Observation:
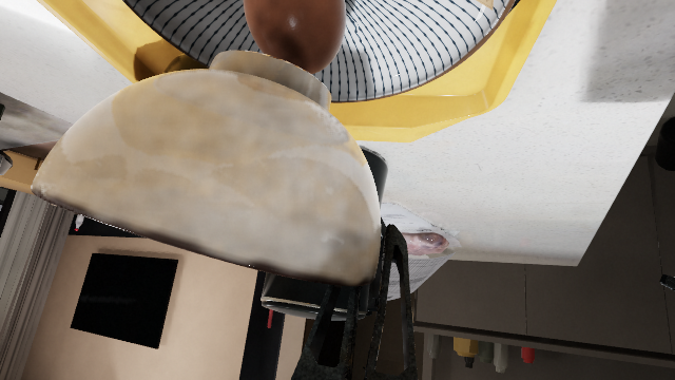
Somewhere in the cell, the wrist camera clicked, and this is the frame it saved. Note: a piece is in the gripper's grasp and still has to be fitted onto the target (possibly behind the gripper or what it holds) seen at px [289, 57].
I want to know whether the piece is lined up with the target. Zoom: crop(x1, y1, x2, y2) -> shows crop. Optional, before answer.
crop(100, 0, 450, 350)
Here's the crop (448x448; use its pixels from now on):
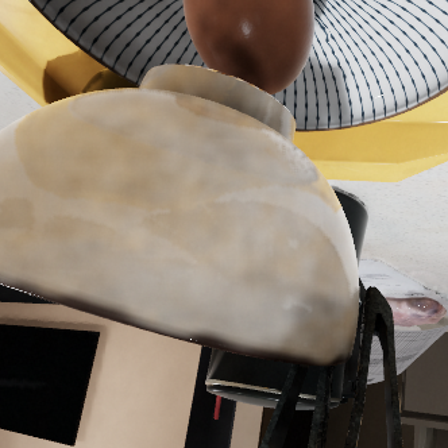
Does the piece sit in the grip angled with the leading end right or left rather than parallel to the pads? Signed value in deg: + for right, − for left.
6
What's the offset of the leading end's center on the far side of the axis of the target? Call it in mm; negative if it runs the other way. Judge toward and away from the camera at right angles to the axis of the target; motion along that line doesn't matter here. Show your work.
Leading end at [222, 102], target at [241, 73]
Gap along the axis ≈ 15.1 mm
Pushed straight on, it lands at [230, 60]
Its miss has a component of 10.0 px towards the camera
Scale that way ≈ 1.86 px/mm
Offset = 10.0 / 1.86 = 5.4 mm
=> -5.4
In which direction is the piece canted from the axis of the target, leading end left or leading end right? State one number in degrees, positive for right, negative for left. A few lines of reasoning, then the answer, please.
Leading end at [222, 102]
50 mm back along its center line: [178, 259]
If it were straight, that would be at [193, 258]
The difference has a component of 15.2 px left
At about 3.58 px/mm, that's 15.2 / 3.58 = 4.2 mm
Its tail end leans asin(4.2 / 50) = 5° that way, so its leading end points right
=> 5
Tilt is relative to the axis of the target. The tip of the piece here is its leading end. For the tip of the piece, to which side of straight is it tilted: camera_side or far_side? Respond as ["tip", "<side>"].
["tip", "camera_side"]
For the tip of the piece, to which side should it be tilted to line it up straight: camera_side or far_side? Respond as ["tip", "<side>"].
["tip", "far_side"]
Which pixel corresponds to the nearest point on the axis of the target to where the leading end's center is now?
[234, 114]
